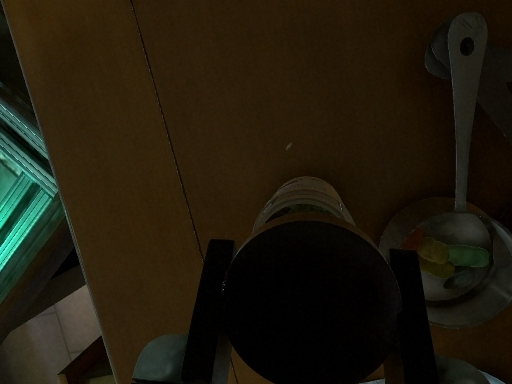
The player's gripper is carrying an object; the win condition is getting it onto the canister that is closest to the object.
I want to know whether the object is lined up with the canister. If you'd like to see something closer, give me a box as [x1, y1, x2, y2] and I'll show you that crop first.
[180, 114, 450, 384]
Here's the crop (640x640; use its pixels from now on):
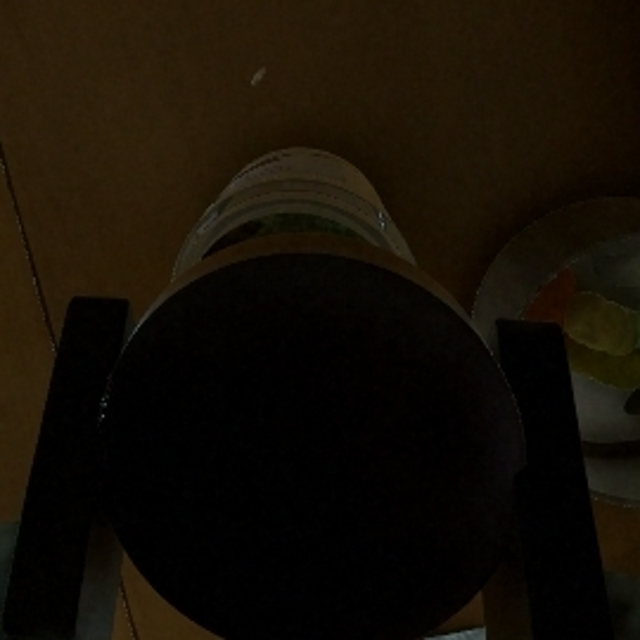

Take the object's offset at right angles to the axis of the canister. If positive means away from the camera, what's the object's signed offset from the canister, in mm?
+2 mm

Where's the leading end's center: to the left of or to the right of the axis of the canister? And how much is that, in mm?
Right, 2 mm

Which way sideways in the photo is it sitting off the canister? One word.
right

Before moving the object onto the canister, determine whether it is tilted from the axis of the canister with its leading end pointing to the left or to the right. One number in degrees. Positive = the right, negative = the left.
0

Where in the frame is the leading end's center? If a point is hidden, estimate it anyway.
(304,419)

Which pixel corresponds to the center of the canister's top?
(292,323)

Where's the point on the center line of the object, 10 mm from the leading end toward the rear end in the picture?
(303,456)

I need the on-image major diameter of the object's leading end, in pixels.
388 px

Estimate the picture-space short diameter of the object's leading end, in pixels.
362 px

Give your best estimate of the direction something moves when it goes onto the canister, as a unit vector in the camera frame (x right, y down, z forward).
[0.14, -0.11, 0.98]

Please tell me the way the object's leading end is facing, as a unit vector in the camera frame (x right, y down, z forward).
[0.14, -0.13, 0.98]

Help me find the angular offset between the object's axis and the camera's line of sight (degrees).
22°

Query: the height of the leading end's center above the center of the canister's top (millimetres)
34 mm

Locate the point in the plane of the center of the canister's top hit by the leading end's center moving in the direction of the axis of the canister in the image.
(306,338)
